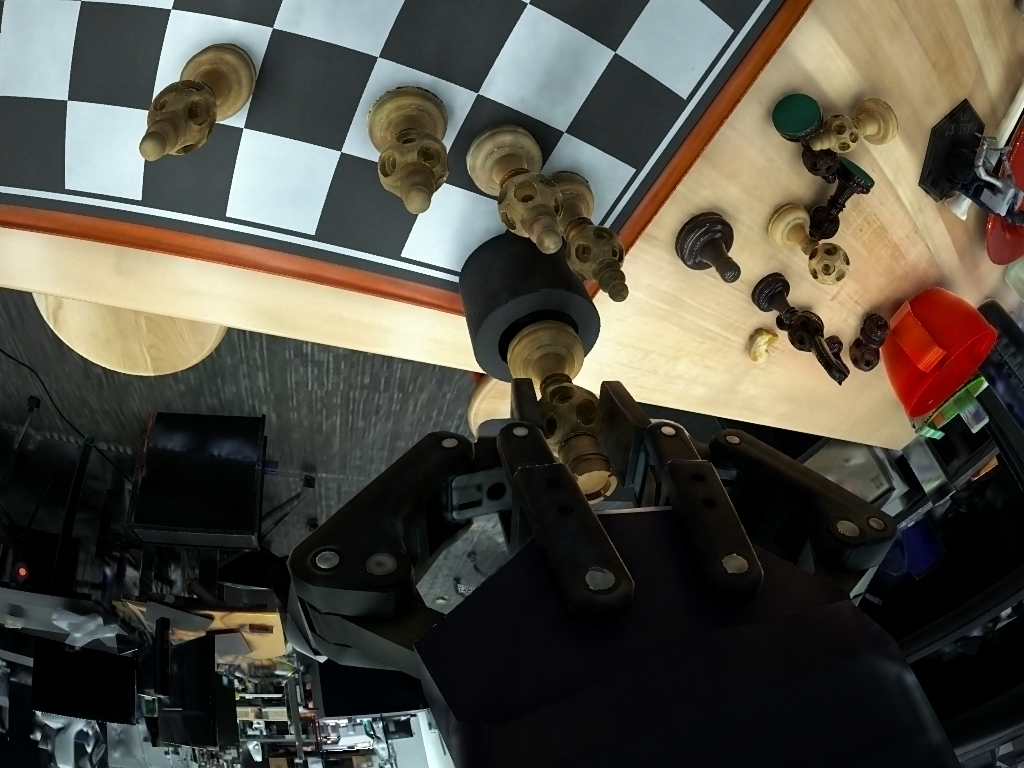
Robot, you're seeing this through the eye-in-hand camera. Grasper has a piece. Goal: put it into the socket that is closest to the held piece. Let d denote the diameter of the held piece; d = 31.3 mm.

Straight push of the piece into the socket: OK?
No. Swing the piece's tail end 14° further from the camera, pivoting on its leading end. Then guide it straight in.
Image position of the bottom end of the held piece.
(543, 351)
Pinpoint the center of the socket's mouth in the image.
(539, 341)
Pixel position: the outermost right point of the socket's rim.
(578, 326)
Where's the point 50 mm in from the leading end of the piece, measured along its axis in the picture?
(573, 432)
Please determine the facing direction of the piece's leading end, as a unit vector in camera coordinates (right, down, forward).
[-0.15, -0.59, 0.79]
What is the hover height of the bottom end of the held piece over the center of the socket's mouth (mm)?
6.1 mm
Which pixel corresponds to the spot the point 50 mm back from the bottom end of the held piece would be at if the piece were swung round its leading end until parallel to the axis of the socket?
(580, 452)
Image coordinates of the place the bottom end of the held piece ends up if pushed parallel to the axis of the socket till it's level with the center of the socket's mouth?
(540, 341)
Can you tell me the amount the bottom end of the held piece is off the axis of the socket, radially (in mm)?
0.5 mm
